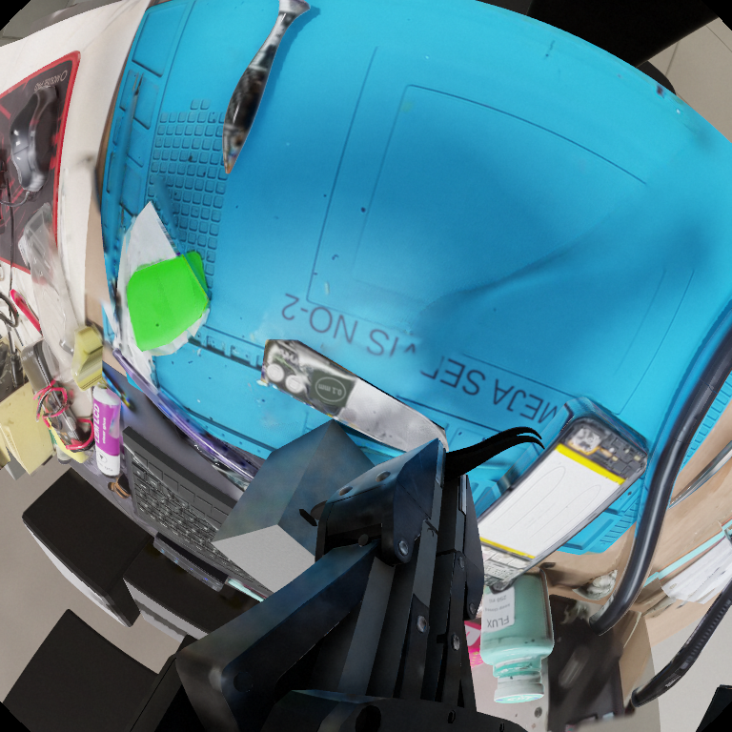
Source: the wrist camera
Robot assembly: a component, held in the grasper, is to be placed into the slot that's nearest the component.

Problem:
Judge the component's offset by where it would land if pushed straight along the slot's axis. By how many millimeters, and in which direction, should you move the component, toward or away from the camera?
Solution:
1.7 mm toward the camera
